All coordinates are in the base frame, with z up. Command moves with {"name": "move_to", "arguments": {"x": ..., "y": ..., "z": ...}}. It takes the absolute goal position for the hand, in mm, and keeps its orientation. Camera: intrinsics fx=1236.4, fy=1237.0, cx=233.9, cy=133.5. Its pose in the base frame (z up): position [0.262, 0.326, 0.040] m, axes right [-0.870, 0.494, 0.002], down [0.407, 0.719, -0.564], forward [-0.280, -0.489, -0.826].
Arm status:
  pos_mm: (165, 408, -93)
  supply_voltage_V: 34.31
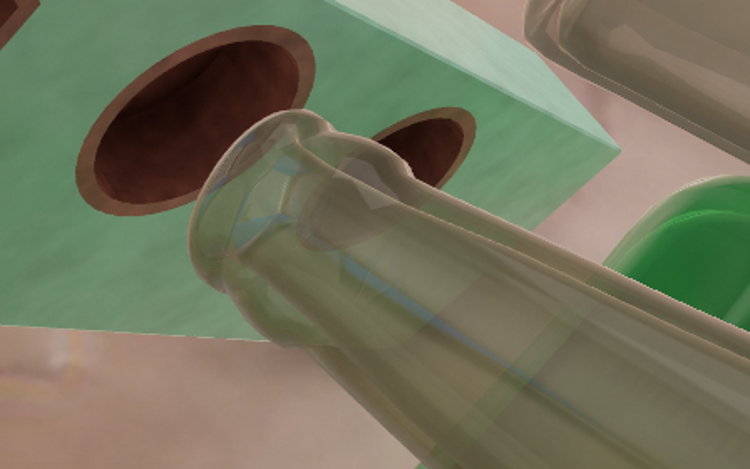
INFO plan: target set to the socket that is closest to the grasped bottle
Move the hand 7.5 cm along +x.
{"name": "move_to", "arguments": {"x": 240, "y": 408, "z": -93}}
